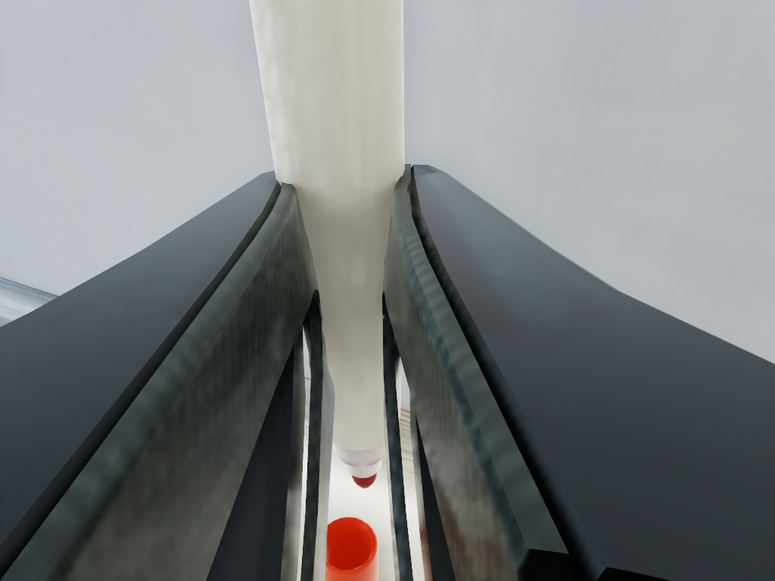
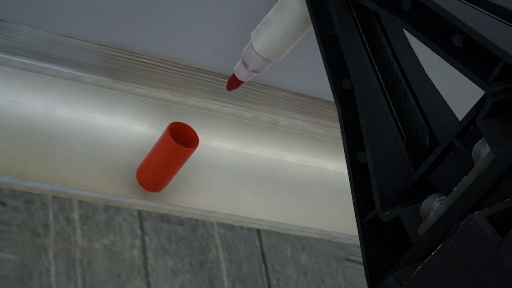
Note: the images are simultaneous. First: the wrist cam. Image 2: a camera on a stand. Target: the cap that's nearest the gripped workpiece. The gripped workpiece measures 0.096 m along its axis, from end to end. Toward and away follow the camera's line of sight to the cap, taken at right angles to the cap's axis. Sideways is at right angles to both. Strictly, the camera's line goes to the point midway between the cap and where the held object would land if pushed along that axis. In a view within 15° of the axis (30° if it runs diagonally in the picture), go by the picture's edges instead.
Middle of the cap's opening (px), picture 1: (347, 543)
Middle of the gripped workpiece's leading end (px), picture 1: (365, 484)
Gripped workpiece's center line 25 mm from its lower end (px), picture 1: (358, 394)
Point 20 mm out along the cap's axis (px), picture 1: (340, 486)
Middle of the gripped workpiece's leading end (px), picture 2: (228, 89)
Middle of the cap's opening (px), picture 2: (183, 135)
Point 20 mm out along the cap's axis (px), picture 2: (217, 92)
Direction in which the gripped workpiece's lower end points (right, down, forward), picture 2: [-0.53, 0.55, 0.64]
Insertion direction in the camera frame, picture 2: [-0.51, 0.59, 0.62]
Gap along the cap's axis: 21 mm
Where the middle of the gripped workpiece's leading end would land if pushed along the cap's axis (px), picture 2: (193, 133)
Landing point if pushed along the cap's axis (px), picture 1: (368, 544)

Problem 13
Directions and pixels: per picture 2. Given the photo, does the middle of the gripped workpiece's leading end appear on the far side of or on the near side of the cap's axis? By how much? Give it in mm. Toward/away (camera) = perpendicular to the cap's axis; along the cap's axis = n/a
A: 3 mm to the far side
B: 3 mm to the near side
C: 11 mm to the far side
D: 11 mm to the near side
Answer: A

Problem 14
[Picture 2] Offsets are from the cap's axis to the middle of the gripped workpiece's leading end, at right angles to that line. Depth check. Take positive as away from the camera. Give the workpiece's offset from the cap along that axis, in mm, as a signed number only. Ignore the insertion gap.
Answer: +3

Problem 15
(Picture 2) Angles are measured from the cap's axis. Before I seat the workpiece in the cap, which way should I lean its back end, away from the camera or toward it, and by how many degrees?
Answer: Away from the camera, by 2 degrees.

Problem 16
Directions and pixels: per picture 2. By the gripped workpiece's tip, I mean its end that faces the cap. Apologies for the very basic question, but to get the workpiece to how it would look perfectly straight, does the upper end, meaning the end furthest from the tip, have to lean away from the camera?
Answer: Yes

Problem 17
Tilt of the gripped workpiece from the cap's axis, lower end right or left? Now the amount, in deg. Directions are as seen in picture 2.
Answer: Left, 3°

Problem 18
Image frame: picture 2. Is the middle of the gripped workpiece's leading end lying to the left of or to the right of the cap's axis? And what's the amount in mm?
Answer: Right, 2 mm

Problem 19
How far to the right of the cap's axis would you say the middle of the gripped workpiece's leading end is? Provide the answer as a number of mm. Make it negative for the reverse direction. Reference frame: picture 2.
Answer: 2
